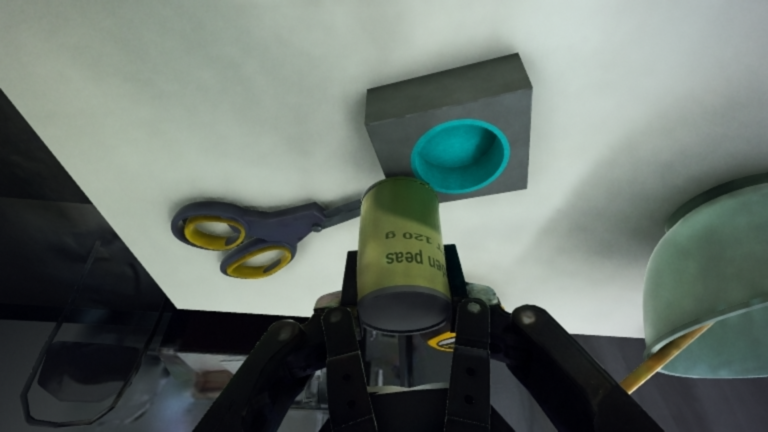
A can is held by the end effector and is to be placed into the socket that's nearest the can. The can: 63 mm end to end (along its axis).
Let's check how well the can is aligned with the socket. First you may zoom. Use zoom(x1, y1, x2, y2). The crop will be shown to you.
zoom(290, 90, 590, 390)
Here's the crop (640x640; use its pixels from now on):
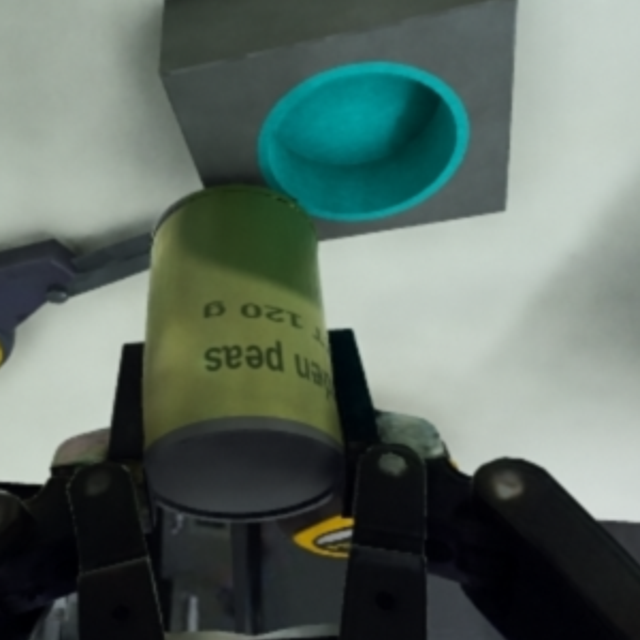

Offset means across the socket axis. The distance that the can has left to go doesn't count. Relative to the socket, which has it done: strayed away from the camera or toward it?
away

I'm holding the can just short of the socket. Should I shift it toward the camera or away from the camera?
I should shift it toward the camera.

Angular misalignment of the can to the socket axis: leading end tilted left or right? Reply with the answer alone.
Left

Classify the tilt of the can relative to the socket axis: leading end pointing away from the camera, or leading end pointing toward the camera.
Away

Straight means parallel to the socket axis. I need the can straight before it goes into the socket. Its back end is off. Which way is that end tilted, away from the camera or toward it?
Toward the camera.
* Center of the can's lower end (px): [234, 246]
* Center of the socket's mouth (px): [360, 150]
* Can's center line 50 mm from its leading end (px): [244, 424]
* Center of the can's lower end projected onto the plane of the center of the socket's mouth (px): [233, 224]
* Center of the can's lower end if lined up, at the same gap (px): [364, 173]
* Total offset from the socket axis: 38.7 mm
